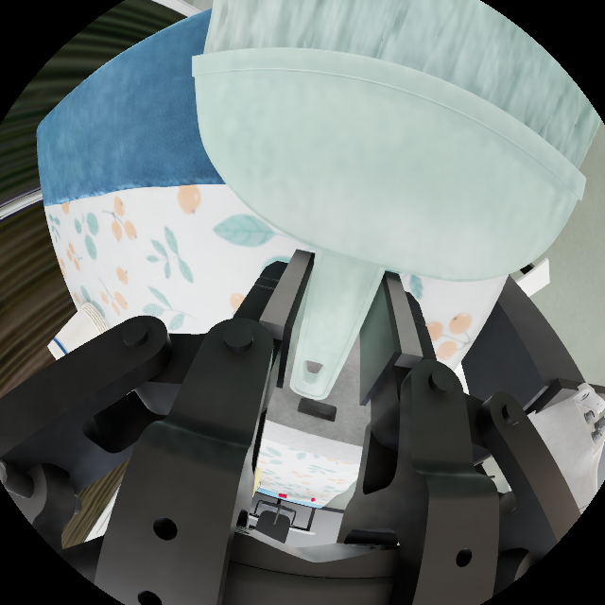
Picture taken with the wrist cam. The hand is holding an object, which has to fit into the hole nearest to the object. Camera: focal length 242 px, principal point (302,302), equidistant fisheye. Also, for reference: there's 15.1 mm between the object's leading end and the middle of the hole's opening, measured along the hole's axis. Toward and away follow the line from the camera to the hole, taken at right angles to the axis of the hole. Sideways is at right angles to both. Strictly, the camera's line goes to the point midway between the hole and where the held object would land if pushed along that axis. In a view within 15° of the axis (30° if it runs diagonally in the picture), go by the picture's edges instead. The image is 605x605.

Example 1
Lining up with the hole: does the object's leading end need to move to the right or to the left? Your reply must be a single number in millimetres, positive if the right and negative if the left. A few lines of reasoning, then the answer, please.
Leading end at (308,391), hole at (317,409)
Gap along the axis ≈ 15.1 mm
Pushed straight in, it lands at (302,405)
Its miss has a component of 15.2 px to the left
Scale that way ≈ 1.84 px/mm
Offset = 15.2 / 1.84 = 8.3 mm
Final answer: 8.3
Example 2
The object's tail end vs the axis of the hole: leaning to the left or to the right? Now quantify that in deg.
Right, 1 degree
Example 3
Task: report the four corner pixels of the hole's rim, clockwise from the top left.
(301,396), (337,407), (334,422), (296,411)
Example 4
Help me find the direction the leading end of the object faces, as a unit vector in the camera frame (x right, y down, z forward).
[-0.17, 0.76, 0.63]
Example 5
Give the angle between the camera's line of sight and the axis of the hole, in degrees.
31 degrees
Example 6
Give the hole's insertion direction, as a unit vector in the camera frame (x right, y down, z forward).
[-0.17, 0.79, 0.59]
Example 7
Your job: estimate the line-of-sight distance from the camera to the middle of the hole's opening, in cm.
13.5 cm
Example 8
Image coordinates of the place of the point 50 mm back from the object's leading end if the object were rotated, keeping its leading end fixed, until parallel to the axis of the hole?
(334,313)
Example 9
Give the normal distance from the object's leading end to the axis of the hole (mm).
8.3 mm
